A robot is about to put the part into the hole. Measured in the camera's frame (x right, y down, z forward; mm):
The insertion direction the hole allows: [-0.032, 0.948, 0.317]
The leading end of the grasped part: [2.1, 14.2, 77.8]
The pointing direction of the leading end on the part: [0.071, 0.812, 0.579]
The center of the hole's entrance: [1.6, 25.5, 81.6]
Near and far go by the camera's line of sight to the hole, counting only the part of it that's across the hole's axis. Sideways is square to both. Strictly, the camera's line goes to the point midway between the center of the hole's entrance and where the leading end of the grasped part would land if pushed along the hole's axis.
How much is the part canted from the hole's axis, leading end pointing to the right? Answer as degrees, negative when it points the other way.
+5

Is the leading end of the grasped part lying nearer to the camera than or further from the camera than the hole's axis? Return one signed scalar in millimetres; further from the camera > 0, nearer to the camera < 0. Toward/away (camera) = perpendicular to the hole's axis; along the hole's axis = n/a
0

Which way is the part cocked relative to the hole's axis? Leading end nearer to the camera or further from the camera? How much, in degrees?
Further, 17°
